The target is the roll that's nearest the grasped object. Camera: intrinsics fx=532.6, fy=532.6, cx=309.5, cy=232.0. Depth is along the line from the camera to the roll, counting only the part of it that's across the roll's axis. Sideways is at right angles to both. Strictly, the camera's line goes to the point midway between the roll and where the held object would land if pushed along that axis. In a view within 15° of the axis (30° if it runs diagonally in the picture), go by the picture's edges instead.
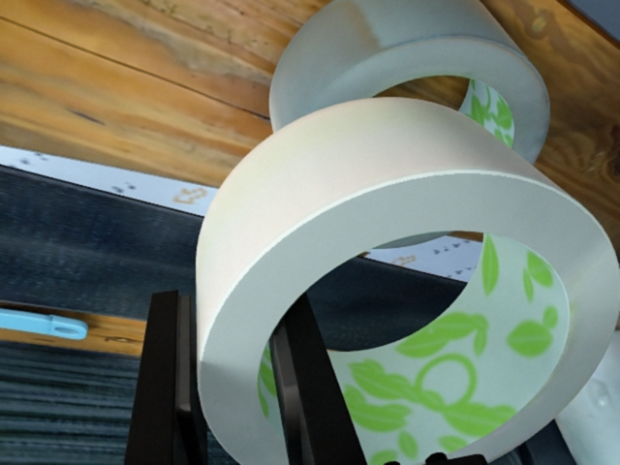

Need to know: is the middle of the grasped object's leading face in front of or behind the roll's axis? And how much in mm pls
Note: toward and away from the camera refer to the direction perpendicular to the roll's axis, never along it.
17.5 mm in front

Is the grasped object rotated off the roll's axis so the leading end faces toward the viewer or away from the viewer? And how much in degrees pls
15° away

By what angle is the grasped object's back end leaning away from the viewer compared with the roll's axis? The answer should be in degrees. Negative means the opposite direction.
-15

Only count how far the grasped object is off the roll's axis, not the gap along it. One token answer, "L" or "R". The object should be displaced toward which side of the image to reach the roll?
R

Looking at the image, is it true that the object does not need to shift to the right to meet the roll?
No

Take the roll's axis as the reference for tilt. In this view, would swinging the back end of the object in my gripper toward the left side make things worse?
No
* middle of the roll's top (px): (416, 162)
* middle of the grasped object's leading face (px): (366, 260)
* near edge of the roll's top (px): (383, 50)
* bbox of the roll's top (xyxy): [283, 37, 550, 249]
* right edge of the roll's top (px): (552, 109)

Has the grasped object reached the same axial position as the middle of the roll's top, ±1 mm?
no
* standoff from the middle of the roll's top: 48.6 mm
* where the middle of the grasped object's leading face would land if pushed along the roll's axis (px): (335, 159)
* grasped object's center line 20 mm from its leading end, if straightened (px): (383, 314)
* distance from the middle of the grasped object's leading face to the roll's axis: 33.0 mm
